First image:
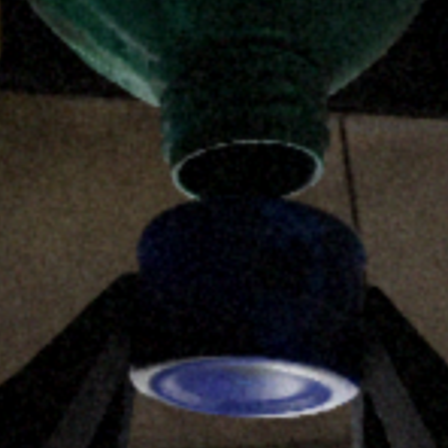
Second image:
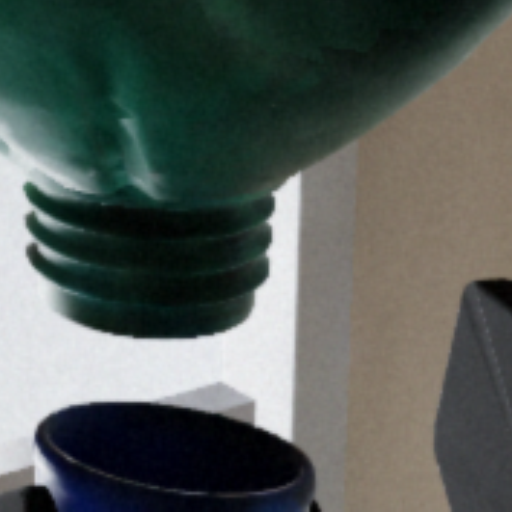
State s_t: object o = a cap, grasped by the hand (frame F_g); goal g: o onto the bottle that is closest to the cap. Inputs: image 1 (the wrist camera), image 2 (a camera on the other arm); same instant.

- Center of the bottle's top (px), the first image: [248, 174]
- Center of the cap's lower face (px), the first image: [252, 248]
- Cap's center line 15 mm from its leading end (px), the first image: [246, 349]
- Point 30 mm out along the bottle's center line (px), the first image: [259, 356]
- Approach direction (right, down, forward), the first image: [-0.07, -0.83, 0.56]
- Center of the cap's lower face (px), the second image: [172, 446]
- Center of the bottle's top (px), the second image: [145, 298]
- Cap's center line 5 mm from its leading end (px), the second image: [169, 485]
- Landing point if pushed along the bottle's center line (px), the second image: [175, 324]
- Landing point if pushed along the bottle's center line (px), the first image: [246, 152]
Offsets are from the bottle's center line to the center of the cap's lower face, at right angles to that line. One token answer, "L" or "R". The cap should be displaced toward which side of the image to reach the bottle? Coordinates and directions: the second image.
L
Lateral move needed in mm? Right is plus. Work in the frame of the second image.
-3.8 mm
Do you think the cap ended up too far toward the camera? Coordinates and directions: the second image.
Yes
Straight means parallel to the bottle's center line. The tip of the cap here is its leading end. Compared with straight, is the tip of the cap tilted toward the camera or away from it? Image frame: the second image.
The tip is tilted 8° away from the camera.
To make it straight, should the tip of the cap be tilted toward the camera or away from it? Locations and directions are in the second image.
The tip should be tilted 8° toward the camera.
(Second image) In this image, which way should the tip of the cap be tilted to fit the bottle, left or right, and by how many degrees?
Left, 3 degrees
